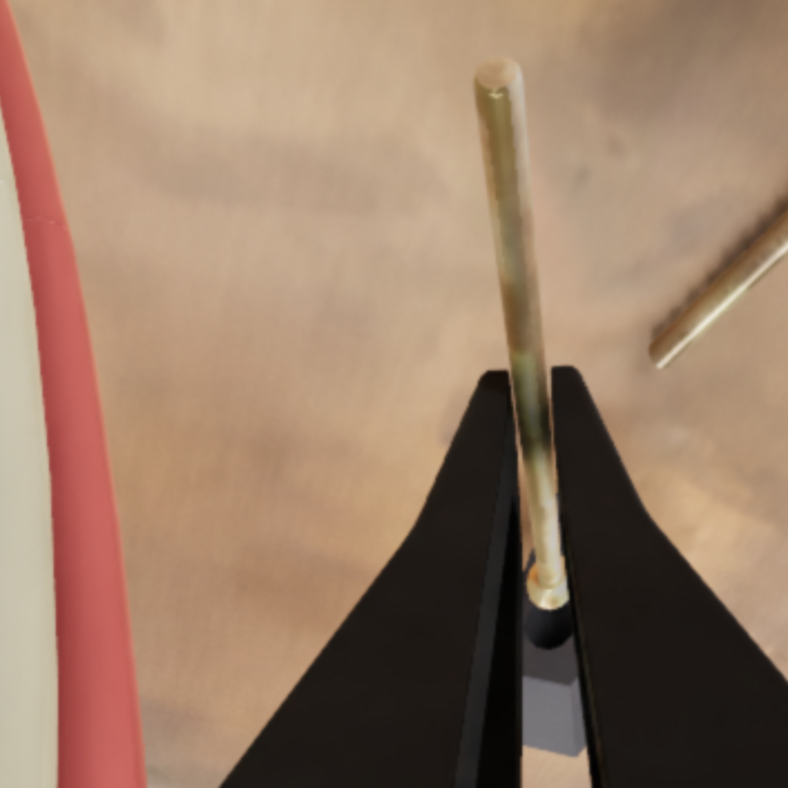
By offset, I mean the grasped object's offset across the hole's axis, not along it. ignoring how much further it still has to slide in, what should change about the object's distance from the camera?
make it farther
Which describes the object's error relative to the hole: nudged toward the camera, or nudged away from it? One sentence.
It's nudged toward the camera.
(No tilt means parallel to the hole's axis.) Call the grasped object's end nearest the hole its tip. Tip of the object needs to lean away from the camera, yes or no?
No
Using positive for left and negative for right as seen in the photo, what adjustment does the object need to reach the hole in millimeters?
+0.9 mm
